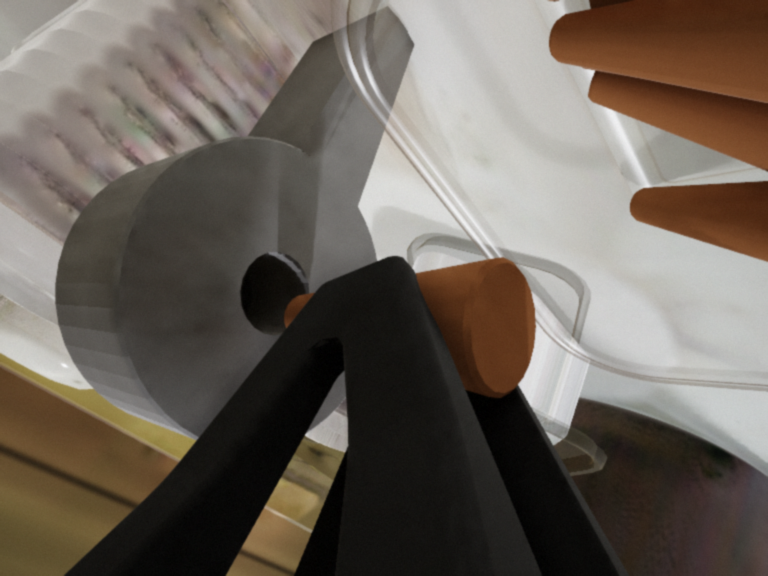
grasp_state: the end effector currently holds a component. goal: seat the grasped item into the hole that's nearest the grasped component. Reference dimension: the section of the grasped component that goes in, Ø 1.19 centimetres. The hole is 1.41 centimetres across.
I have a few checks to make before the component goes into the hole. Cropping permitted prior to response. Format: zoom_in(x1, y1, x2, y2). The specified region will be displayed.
zoom_in(170, 166, 580, 576)
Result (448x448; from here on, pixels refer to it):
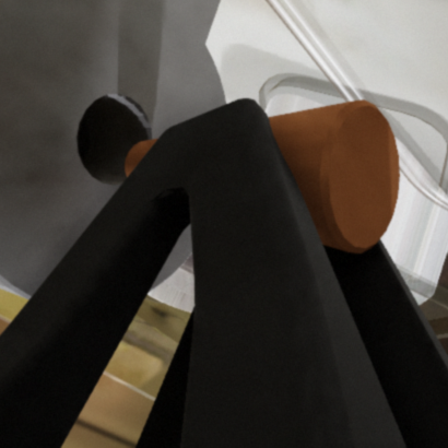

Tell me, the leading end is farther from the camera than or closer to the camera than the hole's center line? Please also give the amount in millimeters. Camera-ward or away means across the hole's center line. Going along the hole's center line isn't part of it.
Farther, 3 mm

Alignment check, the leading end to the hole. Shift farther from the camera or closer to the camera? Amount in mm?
Closer, 3 mm

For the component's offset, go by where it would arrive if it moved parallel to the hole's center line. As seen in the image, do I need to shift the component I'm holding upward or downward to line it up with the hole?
upward

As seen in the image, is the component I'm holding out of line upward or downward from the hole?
downward

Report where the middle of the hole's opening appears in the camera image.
(116, 139)

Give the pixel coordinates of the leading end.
(140, 165)

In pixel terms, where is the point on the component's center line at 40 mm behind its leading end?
(367, 176)

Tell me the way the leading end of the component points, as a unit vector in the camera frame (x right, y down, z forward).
[-0.75, 0.01, 0.67]

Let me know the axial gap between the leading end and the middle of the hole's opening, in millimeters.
2 mm

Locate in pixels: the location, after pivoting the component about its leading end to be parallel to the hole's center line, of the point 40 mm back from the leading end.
(365, 179)
